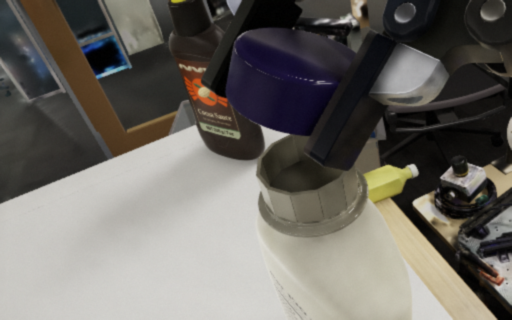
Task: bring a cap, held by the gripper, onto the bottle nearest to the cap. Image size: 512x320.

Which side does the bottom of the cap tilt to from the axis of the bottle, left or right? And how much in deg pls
Left, 24°

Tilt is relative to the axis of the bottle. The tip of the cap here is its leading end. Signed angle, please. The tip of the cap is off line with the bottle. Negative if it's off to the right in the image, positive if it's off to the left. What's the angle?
24°

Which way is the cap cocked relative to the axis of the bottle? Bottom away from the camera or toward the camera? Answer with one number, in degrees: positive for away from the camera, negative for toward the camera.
-1

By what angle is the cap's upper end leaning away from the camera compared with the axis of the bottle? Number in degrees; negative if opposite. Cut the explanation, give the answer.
+1

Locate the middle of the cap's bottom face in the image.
(289,101)

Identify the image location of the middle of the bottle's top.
(304,160)

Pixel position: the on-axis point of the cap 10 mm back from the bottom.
(295,73)

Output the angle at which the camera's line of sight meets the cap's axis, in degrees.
63°

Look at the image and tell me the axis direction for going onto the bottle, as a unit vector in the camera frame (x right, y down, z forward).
[0.25, 0.75, 0.61]

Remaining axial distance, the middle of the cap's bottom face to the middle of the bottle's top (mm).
24 mm

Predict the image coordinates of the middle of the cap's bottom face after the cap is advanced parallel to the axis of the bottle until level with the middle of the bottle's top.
(303,159)
